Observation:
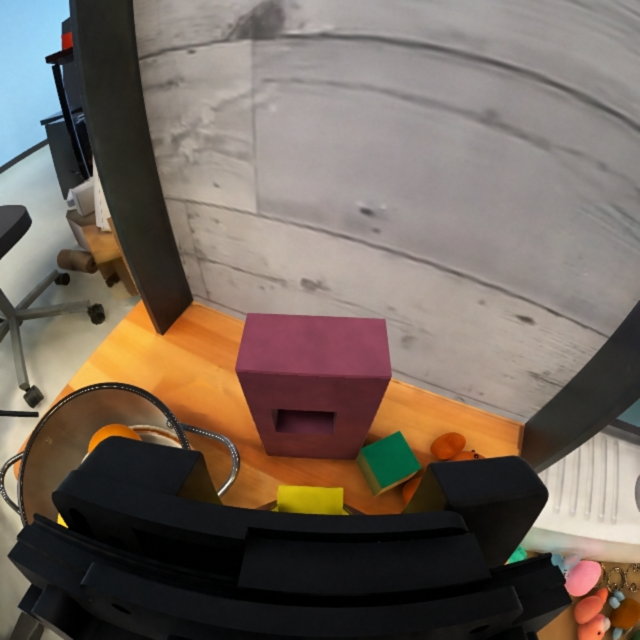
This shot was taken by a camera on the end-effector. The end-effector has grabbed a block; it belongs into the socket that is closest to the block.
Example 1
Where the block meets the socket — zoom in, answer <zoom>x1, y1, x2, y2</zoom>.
<zoom>230, 370, 410, 550</zoom>
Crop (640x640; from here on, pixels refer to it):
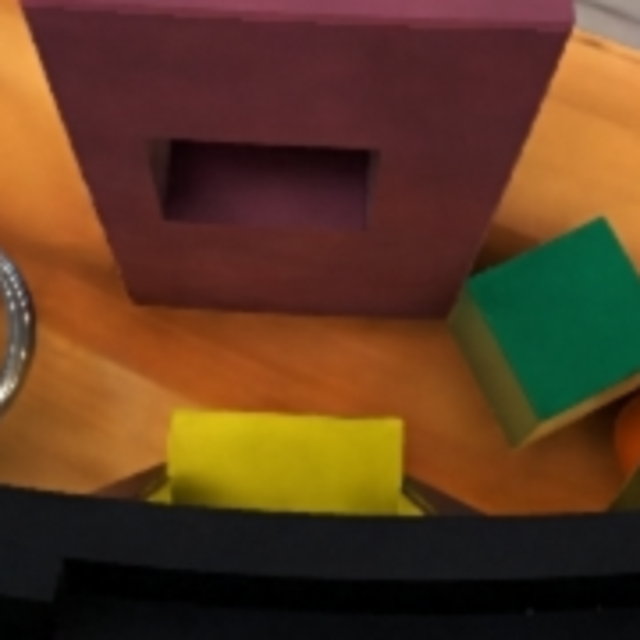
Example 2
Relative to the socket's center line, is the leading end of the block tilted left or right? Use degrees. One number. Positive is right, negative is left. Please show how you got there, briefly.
Leading end at (289, 423)
10 mm back along its center line: (286, 492)
If it were straight, that would be at (286, 492)
The difference has a component of 0.0 px left
At about 7.44 px/mm, that's 0.0 / 7.44 = 0.0 mm
Its rear end leans asin(0.0 / 10) = 0° that way
=> 0
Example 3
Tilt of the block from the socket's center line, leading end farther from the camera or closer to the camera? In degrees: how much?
Closer, 6°
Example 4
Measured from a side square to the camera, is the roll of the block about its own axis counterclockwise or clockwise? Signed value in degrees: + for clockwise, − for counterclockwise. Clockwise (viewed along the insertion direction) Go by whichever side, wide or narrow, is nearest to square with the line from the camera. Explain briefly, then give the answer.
Across its leading end, its midline runs from (183, 416) to (397, 426)
Square to the camera, that would run from (182, 416) to (396, 426)
So it's rolled about 2° counterclockwise
=> -2
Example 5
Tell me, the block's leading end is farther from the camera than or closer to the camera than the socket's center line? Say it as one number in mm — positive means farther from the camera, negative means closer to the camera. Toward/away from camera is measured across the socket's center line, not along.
2.3
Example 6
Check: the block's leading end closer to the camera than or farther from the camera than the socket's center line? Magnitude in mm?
Farther, 2.3 mm
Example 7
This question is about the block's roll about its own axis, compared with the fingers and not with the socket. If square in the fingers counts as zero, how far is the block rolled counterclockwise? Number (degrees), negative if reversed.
2
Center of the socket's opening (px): (263, 189)
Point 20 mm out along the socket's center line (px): (255, 317)
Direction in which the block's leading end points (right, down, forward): [0.04, -0.83, 0.56]
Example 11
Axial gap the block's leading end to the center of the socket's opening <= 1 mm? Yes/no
No
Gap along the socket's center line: 34.7 mm
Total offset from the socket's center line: 6.0 mm
